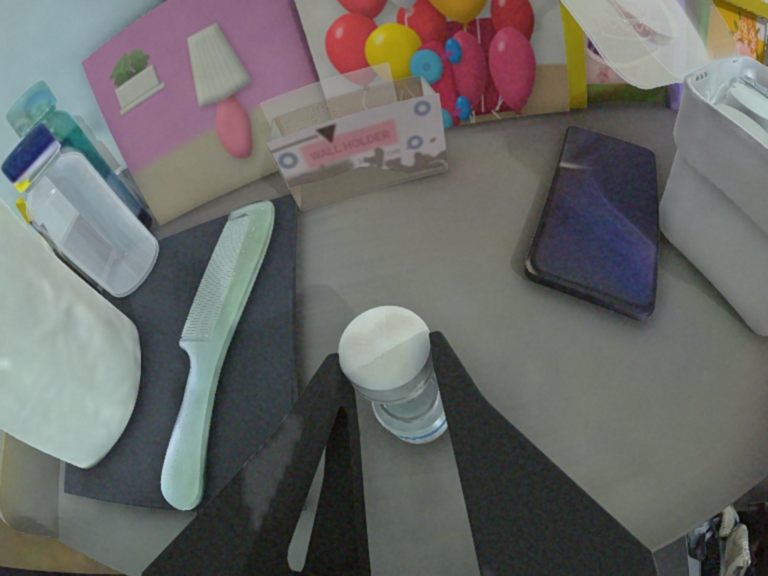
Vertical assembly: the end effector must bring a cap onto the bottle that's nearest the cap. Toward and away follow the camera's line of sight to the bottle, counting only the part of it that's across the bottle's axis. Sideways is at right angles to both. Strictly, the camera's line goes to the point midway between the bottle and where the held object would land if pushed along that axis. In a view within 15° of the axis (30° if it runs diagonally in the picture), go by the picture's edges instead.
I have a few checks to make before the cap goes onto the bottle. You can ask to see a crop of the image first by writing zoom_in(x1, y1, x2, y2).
zoom_in(310, 260, 500, 450)
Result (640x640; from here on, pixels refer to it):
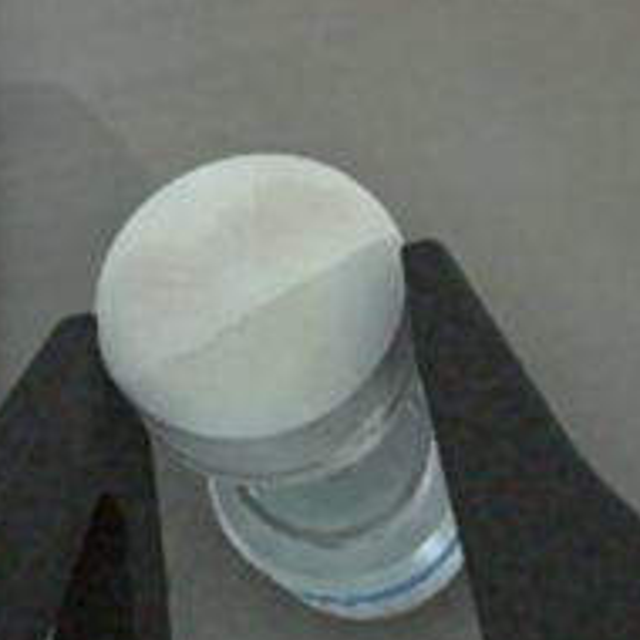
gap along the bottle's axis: 14 mm
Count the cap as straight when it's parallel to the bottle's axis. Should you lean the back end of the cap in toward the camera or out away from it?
toward
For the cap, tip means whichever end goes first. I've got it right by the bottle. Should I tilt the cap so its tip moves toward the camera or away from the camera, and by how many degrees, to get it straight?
Tip away from the camera, 3.8°
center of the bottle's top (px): [327, 441]
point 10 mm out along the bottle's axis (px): [311, 414]
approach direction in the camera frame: [0.21, 0.52, 0.83]
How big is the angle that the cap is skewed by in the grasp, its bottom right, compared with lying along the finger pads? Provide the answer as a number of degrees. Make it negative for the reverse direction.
-2.0
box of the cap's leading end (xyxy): [131, 213, 425, 488]
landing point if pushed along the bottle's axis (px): [300, 390]
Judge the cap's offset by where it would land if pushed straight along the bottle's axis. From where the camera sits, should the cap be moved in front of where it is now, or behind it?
in front
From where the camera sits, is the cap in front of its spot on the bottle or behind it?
behind
